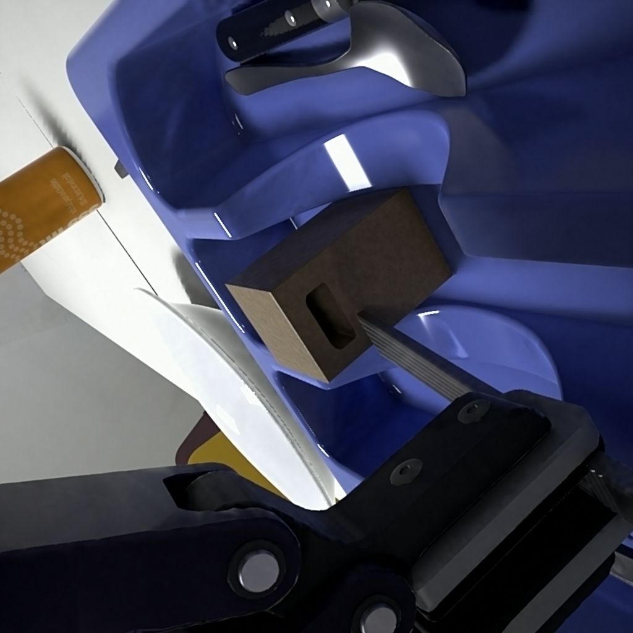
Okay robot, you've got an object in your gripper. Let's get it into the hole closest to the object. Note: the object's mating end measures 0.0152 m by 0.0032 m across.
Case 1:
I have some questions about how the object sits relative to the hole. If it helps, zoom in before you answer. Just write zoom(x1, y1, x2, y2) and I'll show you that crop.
zoom(200, 190, 540, 530)
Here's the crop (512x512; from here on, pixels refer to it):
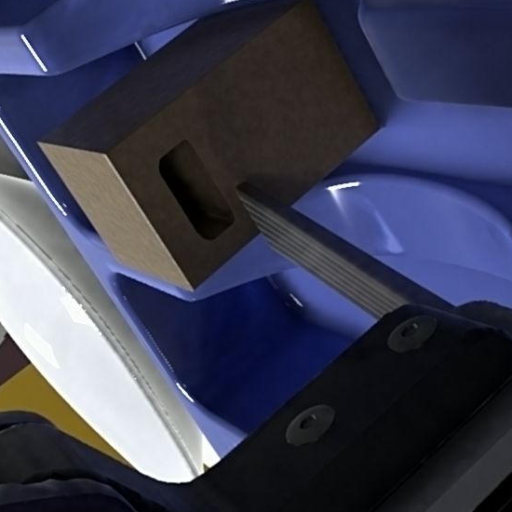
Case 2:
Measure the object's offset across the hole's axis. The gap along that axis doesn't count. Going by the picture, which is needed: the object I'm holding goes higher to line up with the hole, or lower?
higher
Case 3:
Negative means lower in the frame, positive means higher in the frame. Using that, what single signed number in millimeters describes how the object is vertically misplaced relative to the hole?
-2 mm
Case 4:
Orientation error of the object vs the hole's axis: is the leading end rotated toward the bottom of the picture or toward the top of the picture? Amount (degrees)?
Up, 7°
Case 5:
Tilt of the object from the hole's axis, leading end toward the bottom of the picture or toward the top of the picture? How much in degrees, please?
Up, 7°
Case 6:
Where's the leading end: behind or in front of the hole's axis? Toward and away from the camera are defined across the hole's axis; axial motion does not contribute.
Behind
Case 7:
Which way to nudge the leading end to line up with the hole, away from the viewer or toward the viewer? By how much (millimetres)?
Toward, 9 mm
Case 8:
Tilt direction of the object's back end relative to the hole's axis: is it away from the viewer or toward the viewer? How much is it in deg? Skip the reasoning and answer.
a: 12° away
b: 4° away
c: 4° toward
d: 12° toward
d
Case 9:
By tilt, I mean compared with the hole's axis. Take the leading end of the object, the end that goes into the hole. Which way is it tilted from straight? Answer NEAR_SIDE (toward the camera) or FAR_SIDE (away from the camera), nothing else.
FAR_SIDE
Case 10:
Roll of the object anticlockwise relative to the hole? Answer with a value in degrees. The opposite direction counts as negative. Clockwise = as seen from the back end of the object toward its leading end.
0
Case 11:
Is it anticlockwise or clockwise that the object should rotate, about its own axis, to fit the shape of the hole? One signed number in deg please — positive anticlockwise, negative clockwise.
0
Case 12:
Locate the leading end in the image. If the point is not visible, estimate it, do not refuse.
(257, 214)
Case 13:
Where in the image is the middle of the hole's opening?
(196, 192)
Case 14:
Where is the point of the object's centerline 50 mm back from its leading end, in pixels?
(361, 280)
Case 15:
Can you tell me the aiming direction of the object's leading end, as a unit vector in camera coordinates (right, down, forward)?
[-0.24, -0.18, 0.96]
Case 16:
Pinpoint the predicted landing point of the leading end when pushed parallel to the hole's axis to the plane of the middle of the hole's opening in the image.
(231, 208)
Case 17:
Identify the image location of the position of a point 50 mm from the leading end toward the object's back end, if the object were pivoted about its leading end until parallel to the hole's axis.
(429, 255)
